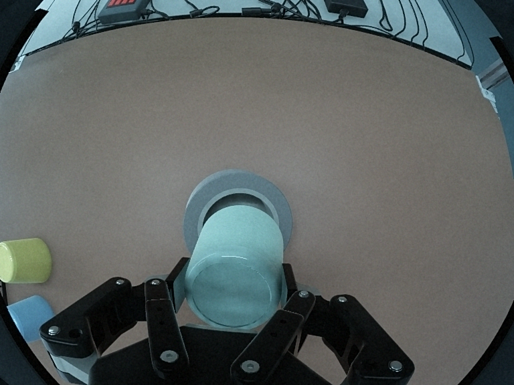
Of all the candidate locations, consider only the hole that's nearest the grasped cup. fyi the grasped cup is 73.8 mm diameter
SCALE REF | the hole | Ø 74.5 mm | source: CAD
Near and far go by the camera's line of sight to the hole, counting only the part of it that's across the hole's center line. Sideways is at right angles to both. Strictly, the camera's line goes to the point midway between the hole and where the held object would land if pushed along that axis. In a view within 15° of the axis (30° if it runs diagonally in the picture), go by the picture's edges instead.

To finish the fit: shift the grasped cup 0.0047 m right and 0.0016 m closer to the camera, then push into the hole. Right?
No. Tilt the grasped cup's tail end 11.7 deg right and 5.4 deg farther from the camera, pivoting on its leading end. Then make that move, and slide it straight in.
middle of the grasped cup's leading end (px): [241, 246]
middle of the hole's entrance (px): [239, 229]
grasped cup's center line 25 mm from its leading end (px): [238, 258]
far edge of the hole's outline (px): [251, 259]
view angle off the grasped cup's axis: 22.4 deg
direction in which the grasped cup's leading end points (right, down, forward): [0.01, -0.17, 0.99]
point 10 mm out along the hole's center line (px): [240, 232]
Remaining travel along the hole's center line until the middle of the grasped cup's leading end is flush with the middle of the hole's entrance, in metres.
Unclear from this far: probably 0.0310 to 0.0580 m. A closer look would help.
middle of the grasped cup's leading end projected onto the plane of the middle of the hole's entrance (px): [235, 232]
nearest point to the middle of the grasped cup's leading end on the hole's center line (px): [245, 242]
